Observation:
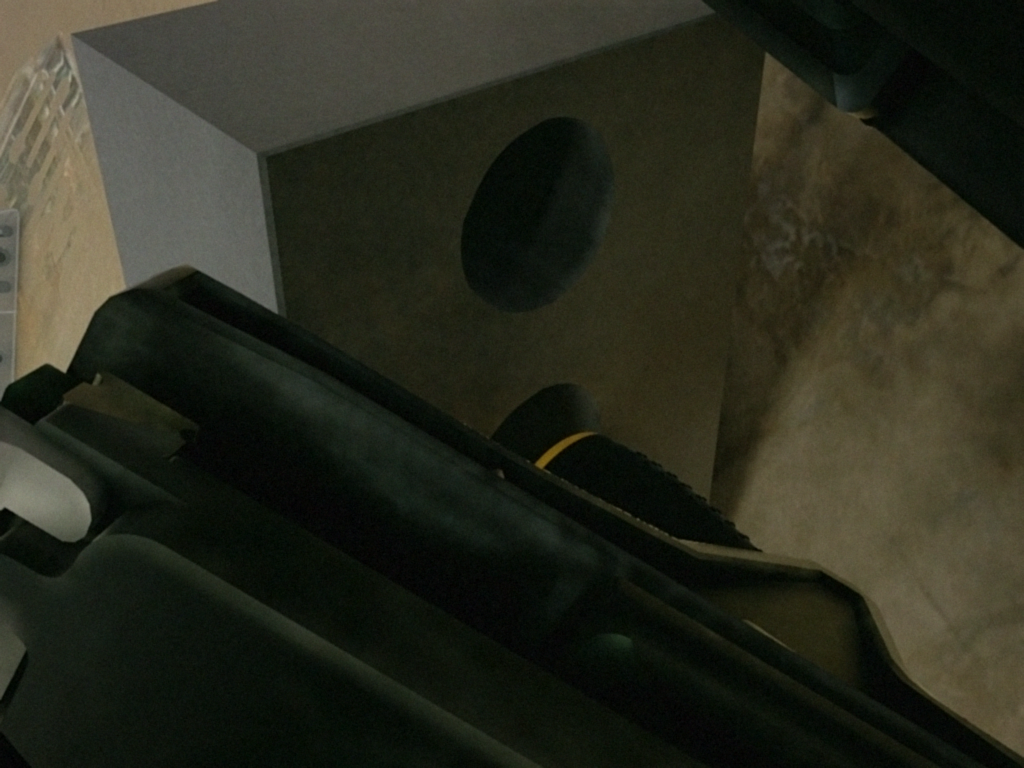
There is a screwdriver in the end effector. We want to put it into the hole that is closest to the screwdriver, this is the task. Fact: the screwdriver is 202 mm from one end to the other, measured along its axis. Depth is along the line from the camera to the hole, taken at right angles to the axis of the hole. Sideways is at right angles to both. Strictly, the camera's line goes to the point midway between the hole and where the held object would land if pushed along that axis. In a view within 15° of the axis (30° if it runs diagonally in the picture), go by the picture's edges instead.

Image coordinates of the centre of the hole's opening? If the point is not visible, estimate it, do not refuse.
[539, 463]

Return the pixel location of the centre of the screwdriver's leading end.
[549, 468]

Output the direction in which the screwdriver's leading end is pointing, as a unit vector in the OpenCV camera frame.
[-0.64, -0.60, 0.48]

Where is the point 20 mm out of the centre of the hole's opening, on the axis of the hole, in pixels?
[618, 522]

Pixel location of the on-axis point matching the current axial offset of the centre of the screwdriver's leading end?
[547, 469]

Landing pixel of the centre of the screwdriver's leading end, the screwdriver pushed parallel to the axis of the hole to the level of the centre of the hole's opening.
[541, 462]

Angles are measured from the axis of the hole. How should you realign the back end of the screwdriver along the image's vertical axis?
Tilt it up

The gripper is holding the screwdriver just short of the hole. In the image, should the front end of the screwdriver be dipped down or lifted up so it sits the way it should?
down

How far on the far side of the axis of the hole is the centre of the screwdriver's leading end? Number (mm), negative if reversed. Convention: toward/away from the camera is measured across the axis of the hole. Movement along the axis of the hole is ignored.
0.2

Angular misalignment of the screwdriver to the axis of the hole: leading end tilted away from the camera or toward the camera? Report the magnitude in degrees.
10° toward

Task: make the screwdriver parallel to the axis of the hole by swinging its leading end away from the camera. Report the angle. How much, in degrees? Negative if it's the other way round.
10

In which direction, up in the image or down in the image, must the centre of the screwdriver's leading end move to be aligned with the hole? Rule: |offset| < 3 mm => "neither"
neither
